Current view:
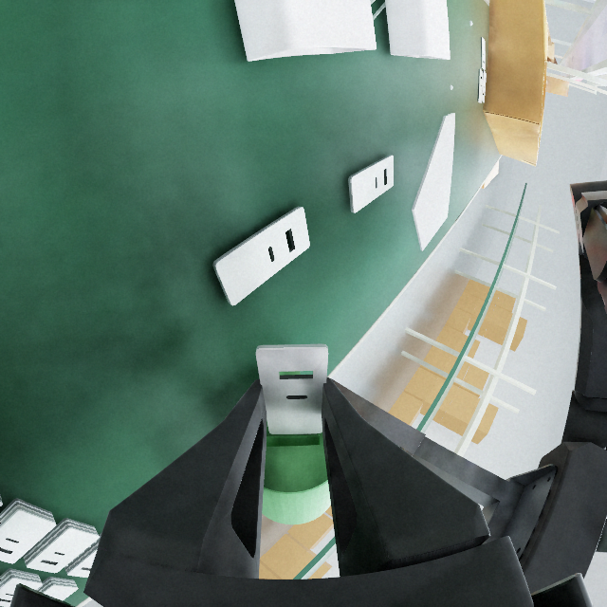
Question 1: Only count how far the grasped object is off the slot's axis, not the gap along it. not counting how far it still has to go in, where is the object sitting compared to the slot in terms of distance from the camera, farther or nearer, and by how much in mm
farther, 2.8 mm

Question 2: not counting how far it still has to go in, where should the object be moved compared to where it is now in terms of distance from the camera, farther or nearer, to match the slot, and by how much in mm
nearer, 2.8 mm

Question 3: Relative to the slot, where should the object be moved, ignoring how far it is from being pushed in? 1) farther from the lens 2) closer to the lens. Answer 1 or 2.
2

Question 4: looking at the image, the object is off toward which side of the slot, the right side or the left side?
the right side
